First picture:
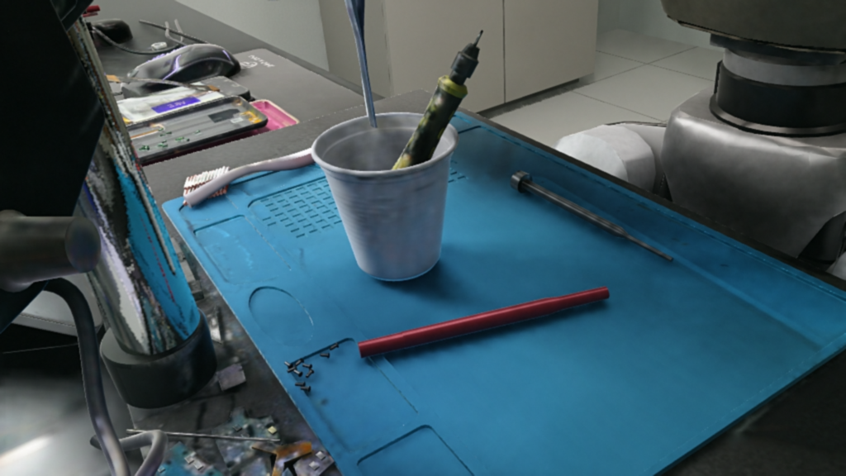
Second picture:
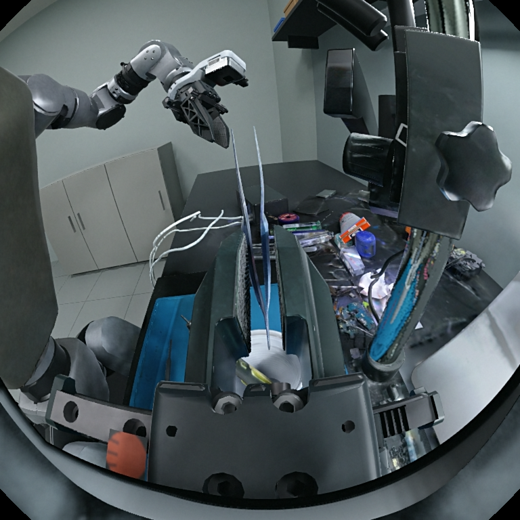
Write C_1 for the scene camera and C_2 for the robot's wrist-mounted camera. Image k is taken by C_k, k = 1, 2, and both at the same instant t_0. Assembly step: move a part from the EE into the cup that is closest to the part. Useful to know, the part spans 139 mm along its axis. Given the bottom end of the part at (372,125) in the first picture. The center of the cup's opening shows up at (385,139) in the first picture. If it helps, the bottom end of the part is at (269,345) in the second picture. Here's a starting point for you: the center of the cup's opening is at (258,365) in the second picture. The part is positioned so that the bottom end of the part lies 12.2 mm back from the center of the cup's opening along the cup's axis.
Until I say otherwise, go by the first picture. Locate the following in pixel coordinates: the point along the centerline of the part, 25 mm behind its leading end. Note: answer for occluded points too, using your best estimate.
(364,70)

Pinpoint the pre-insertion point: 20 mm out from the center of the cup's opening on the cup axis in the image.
(380,99)

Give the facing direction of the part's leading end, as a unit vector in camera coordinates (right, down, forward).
[0.11, 0.88, 0.47]

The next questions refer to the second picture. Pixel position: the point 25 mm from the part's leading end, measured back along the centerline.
(267,325)

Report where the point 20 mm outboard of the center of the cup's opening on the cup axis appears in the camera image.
(256,350)

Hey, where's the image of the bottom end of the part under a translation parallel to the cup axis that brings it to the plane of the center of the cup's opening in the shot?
(270,354)

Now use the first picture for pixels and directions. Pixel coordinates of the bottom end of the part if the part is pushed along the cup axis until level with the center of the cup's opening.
(375,150)

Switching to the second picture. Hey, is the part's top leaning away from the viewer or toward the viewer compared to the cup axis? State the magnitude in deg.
4° toward

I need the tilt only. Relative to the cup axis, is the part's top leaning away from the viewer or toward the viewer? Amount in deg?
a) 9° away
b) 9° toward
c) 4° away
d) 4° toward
d

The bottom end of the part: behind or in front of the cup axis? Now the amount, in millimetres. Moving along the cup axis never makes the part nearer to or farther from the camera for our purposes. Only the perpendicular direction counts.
8.3 mm behind

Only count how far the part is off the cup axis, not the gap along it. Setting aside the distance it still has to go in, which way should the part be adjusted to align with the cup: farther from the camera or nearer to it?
Nearer

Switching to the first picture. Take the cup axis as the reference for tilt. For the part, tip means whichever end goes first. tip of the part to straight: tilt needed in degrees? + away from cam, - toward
+4°
